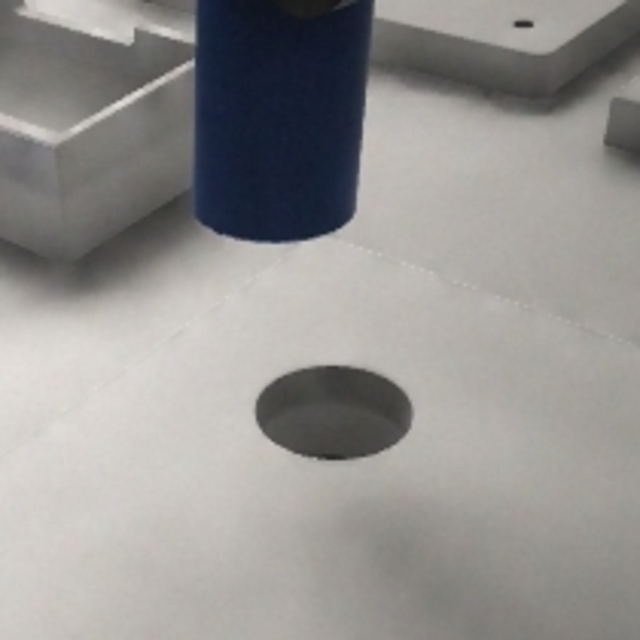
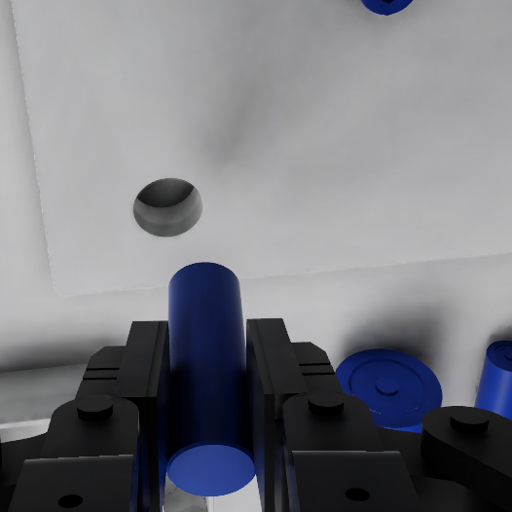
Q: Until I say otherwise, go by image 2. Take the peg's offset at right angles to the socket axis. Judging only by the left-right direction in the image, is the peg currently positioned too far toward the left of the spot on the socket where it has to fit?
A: No
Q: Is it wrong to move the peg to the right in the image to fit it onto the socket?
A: Yes
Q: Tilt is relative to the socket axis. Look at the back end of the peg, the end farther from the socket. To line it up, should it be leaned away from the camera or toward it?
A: Toward it
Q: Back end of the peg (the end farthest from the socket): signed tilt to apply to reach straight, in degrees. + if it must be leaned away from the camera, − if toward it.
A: -2°
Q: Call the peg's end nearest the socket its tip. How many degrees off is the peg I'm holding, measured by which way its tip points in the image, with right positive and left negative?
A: 7°
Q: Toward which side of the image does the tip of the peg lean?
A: Right
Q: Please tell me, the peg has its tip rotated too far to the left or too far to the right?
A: Too far to the right.
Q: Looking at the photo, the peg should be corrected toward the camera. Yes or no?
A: Yes
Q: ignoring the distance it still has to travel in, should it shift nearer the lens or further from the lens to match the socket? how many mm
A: nearer the lens, 5.7 mm
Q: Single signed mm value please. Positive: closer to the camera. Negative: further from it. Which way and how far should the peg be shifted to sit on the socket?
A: 5.7
